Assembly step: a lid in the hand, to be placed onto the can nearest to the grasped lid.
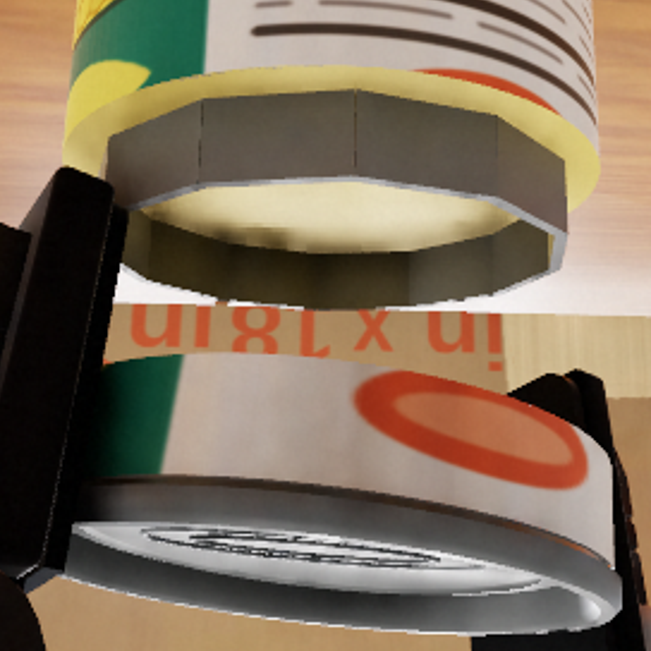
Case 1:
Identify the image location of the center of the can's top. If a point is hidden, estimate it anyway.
[330, 260]
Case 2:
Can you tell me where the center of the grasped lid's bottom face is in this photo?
[322, 461]
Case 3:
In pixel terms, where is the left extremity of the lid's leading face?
[48, 431]
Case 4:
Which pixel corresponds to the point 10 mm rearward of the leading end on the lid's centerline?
[312, 551]
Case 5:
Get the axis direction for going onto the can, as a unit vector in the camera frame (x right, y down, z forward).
[0.02, -0.97, 0.24]
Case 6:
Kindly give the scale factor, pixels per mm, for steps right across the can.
8.4
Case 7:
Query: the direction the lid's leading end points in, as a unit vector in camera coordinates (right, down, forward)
[0.10, -0.89, 0.44]
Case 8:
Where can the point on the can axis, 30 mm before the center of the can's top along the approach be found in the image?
[324, 520]
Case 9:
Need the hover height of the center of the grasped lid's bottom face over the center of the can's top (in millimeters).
23.5 mm
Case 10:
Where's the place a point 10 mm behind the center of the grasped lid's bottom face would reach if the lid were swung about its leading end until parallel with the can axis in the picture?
[320, 553]
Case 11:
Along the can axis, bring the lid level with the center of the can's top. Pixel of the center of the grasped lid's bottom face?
[327, 261]
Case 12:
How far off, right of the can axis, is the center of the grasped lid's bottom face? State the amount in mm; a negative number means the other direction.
-0.3
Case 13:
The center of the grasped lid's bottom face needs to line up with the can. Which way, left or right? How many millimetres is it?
right, 0.3 mm
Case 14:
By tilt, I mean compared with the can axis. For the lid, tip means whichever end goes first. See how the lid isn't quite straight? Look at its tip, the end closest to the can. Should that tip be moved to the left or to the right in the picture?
Left
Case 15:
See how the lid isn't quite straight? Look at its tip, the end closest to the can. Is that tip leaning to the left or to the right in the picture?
Right
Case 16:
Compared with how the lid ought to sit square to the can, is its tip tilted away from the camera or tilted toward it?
Away from the camera
